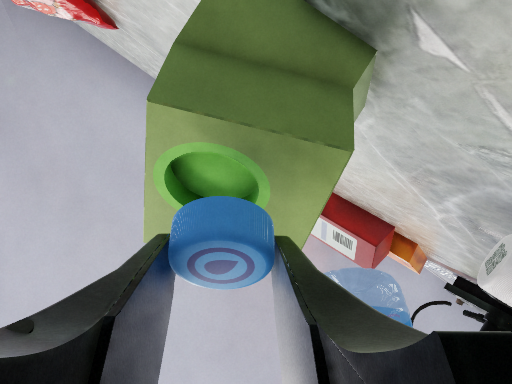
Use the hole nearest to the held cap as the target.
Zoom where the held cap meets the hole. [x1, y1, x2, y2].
[130, 50, 390, 310]
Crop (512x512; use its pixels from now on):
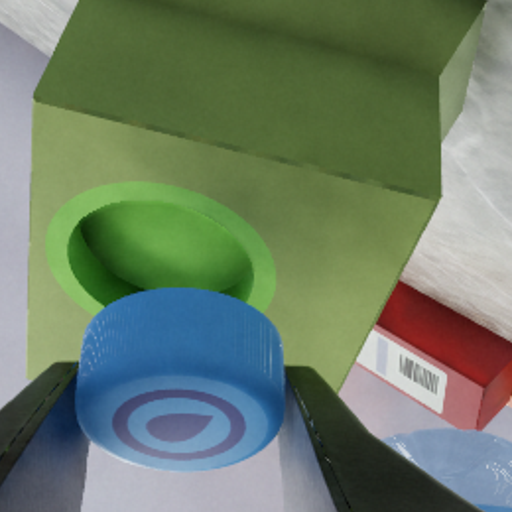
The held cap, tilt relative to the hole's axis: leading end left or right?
Left
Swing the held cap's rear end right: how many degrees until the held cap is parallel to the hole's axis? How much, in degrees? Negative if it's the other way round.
-7.5
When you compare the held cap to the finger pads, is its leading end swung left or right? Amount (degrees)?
Right, 0.9°
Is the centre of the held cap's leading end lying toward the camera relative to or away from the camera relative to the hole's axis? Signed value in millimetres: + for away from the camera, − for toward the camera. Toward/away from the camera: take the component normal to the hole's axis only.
-2.7
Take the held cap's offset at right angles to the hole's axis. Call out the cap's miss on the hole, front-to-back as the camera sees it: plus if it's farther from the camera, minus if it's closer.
-2.7 mm
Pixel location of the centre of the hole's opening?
[160, 269]
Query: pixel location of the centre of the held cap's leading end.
[183, 352]
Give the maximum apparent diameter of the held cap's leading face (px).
201 px
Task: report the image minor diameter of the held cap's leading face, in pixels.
119 px
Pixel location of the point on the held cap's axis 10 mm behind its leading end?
[180, 404]
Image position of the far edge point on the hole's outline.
[148, 325]
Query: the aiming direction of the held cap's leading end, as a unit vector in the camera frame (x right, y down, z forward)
[0.00, -0.75, 0.66]
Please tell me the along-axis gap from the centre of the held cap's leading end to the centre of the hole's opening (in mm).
18.7 mm
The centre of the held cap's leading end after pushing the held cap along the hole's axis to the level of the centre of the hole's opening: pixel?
[201, 269]
